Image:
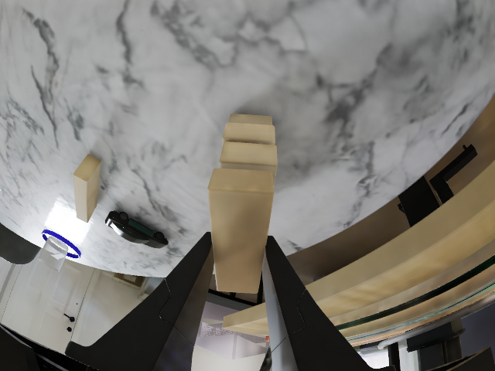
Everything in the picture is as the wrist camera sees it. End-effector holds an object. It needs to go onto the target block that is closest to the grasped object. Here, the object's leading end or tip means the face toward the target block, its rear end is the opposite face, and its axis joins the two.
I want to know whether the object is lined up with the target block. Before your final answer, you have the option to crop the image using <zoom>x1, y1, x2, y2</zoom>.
<zoom>160, 80, 390, 310</zoom>
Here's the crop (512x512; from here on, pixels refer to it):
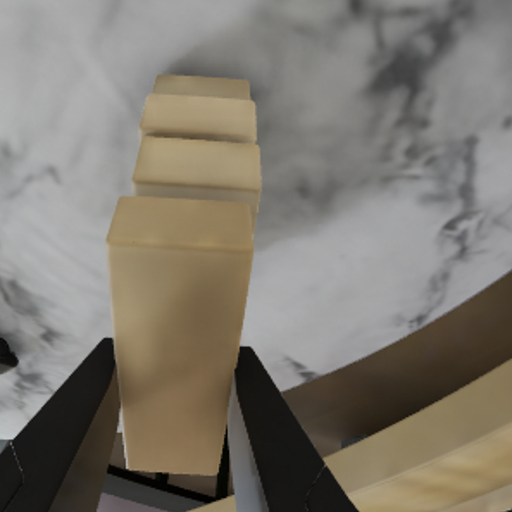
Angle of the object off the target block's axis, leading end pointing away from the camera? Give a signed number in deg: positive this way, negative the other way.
+11.0
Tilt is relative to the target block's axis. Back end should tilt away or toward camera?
away
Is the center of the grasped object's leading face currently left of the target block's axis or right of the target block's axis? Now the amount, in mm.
Left, 1.9 mm
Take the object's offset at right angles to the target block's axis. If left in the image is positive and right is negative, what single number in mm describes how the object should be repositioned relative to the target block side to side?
-1.9 mm
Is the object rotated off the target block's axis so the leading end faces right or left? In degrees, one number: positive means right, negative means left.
-1.1
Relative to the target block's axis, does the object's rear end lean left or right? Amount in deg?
Right, 1.1°
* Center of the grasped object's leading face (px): [178, 339]
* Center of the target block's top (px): [190, 301]
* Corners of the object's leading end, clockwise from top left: [118, 192], [250, 200], [218, 431], [132, 426]
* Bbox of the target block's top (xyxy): [128, 180, 263, 376]
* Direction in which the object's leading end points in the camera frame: [0.03, -0.58, 0.82]
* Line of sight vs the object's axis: 47.2°
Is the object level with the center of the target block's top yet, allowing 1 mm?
No
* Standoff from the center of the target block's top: 12.9 mm
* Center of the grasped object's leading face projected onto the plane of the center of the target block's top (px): [183, 293]
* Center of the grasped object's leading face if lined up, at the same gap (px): [186, 346]
